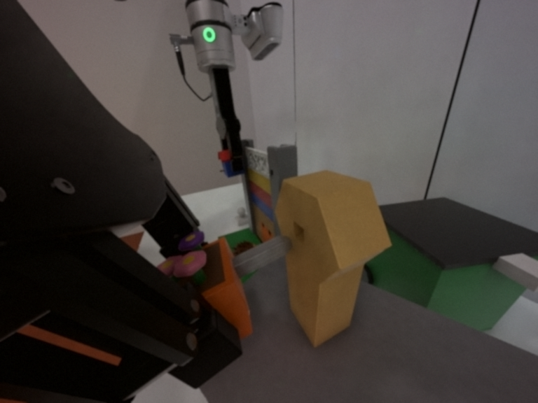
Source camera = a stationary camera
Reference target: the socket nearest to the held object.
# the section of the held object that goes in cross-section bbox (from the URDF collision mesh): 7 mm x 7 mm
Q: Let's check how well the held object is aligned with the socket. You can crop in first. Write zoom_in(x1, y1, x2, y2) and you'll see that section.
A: zoom_in(220, 180, 320, 280)
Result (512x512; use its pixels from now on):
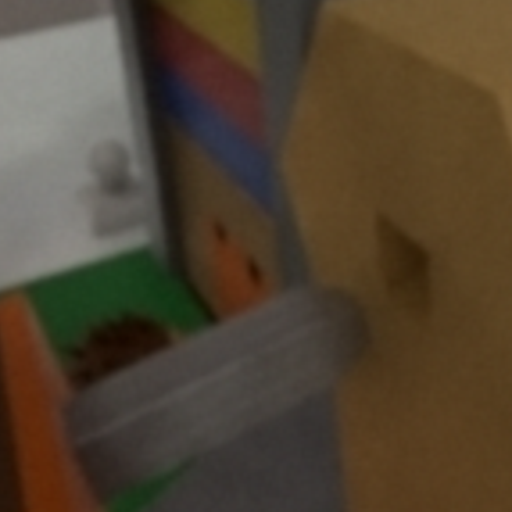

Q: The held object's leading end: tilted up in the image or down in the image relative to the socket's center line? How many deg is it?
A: 6° up

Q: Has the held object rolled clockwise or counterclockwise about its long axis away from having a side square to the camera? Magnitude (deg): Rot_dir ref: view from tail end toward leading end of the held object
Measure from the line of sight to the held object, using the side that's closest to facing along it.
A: 36° clockwise

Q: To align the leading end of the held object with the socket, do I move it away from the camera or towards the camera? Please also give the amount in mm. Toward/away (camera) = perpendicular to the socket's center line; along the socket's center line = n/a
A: 8 mm towards

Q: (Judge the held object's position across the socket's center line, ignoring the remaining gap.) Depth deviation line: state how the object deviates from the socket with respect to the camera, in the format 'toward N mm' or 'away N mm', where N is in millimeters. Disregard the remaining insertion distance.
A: away 8 mm

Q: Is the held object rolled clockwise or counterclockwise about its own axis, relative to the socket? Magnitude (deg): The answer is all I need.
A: 6° counterclockwise

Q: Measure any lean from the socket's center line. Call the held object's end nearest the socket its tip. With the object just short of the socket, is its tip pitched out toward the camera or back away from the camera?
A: Out toward the camera

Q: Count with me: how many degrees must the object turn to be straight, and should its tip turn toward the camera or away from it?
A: 10 degrees, away from the camera.

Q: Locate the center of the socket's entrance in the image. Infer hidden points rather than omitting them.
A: [402, 271]

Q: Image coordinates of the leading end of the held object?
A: [357, 312]

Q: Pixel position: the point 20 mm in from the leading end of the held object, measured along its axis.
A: [162, 411]

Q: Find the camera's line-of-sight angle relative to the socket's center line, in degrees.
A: 64

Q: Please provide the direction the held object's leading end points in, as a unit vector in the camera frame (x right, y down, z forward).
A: [0.90, -0.39, 0.21]

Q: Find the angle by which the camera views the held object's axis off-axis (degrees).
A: 77

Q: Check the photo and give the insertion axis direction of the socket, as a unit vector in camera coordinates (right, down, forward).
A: [0.91, -0.24, 0.34]

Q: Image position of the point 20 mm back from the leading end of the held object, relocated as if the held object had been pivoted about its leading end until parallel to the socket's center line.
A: [156, 386]

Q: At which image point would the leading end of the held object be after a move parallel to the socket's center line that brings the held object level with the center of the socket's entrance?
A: [373, 306]
